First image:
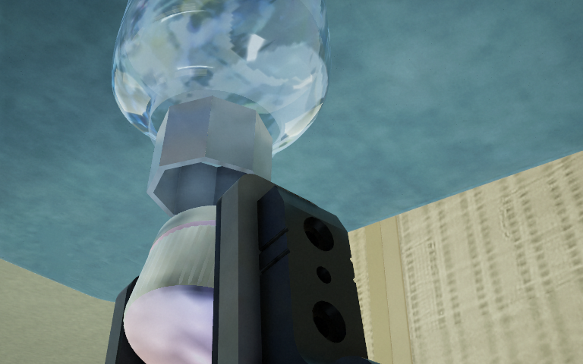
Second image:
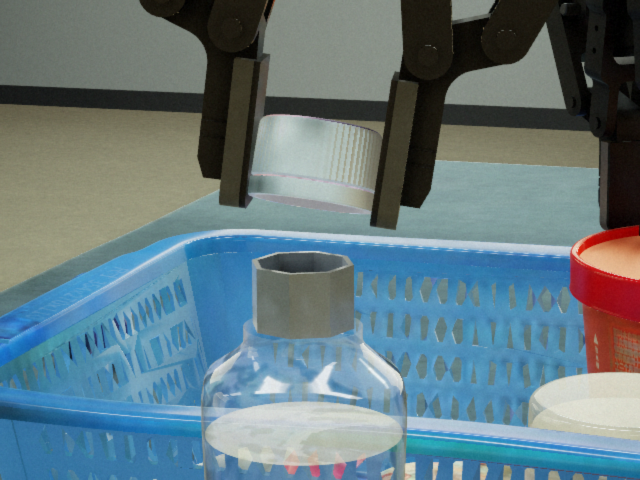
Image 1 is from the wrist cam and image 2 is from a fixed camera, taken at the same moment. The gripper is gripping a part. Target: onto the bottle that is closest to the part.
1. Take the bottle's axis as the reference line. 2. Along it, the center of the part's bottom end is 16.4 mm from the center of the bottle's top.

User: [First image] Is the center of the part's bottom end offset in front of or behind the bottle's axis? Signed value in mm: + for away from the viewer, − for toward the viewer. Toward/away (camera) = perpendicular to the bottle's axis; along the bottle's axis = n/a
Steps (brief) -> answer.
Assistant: The first image: leading end at (231,265), bottle at (208,195)
The second image: leading end at (310,204), bottle at (302,262)
Let g be the gap along the axis, d the offset away from the first image's camera, and s the offset to the right in the first image
s ≈ 6.1 mm
In the first image it looks 13.9 mm out along the axis: 0.83 g + 0.56 d - 0.02 s = 13.9
In the second image it looks 2.1 mm across the axis (right is positive): -0.9 d + 0.43 s = 2.1
Solving: g = 16.5 mm, d = 0.6 mm
=> 0.6
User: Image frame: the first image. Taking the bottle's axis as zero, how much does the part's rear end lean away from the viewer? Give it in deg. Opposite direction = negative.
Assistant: -15
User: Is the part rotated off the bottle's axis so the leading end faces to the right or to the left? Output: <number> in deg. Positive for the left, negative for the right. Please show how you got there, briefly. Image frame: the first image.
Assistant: Leading end at (231,265)
20 mm back along its center line: (206,345)
If it were straight, that would be at (223,361)
The difference has a component of 18.9 px to the left
At about 5.52 px/mm, that's 18.9 / 5.52 = 3.4 mm
Its rear end leans asin(3.4 / 20) = 10° that way, so its leading end points to the right
=> -10
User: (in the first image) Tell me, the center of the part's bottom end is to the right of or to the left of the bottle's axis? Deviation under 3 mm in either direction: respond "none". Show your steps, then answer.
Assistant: Leading end at (231,265), bottle at (208,195)
Gap along the axis ≈ 16.4 mm
Pushed straight on, it lands at (236,199)
Its miss has a component of 27.9 px to the right
Scale that way ≈ 4.57 px/mm
Offset = 27.9 / 4.57 = 6.1 mm
=> right
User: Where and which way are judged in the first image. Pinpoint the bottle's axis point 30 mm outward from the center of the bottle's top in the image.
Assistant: (194,324)
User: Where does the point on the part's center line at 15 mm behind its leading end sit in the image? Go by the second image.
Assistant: (319,145)
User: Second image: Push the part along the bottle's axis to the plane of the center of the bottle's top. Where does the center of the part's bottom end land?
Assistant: (310,267)
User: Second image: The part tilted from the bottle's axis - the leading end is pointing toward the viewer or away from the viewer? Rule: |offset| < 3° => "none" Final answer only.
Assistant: toward
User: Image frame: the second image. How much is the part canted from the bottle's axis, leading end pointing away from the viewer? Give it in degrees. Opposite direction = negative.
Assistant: -16
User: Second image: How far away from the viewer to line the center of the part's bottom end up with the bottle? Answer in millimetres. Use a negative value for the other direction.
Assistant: 5.8
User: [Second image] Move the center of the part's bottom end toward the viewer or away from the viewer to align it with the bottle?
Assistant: away
